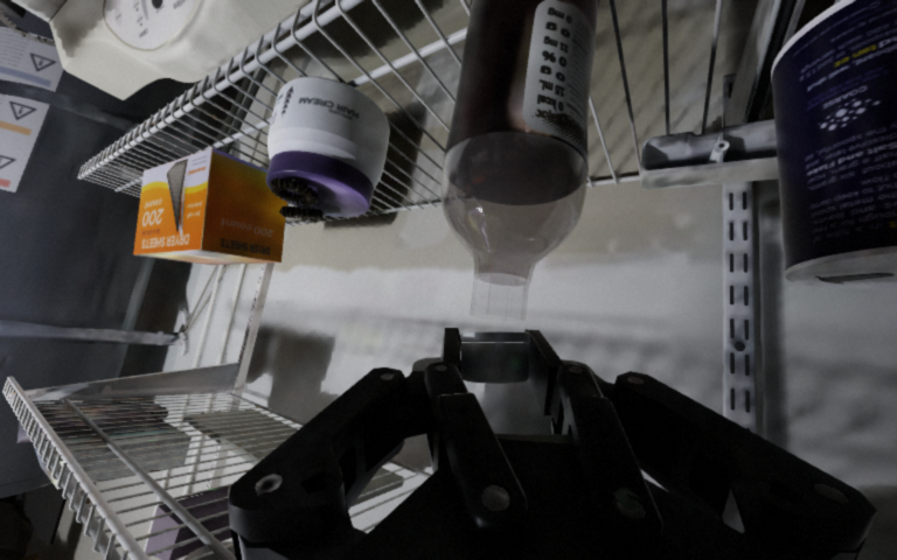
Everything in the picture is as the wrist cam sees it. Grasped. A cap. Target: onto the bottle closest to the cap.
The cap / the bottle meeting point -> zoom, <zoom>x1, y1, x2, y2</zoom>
<zoom>450, 280, 570, 400</zoom>
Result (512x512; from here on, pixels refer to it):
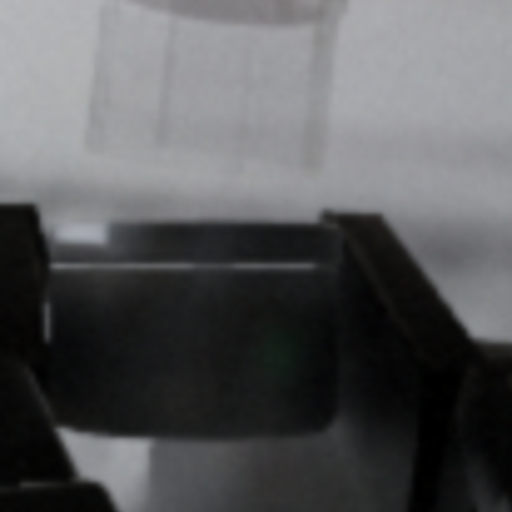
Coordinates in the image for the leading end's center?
[191, 226]
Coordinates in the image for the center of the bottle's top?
[201, 164]
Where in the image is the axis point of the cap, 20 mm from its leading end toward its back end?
[195, 421]
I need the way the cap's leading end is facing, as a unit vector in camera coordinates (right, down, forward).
[0.01, -0.98, 0.19]
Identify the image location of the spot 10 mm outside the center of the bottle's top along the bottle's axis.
[190, 257]
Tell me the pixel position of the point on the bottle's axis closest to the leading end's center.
[193, 227]
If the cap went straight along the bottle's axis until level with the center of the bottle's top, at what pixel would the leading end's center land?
[198, 163]
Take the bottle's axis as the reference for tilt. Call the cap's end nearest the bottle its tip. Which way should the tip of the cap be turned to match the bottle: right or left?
Right
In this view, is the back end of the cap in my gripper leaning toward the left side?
No
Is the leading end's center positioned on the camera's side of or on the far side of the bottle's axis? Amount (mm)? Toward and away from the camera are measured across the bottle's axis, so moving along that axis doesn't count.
Unclear from this view: probably between 7.0 mm to the camera's side and 17.0 mm to the far side. A closer look or another angle would help.
